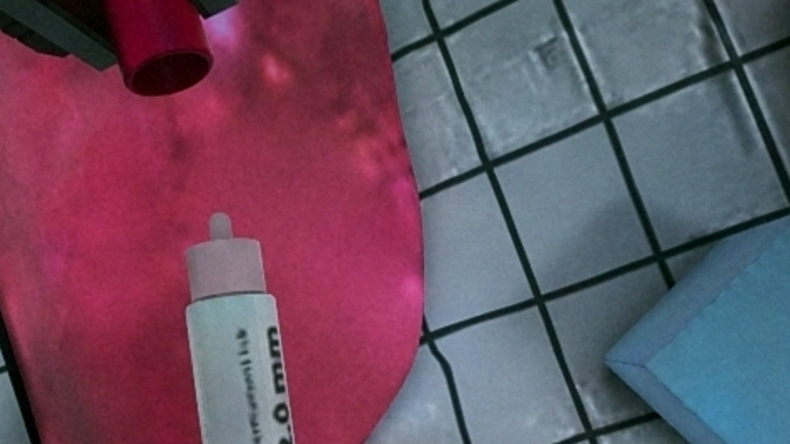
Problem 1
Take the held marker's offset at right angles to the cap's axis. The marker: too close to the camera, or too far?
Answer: Too close
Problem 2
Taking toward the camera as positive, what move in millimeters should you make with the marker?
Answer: -4.5 mm
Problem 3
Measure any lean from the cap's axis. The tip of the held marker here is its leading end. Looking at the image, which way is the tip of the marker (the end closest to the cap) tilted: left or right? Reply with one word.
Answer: right
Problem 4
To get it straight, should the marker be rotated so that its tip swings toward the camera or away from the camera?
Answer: Toward the camera
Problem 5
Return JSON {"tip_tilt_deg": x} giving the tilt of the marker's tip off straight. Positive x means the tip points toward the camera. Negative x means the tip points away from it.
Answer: {"tip_tilt_deg": -2}
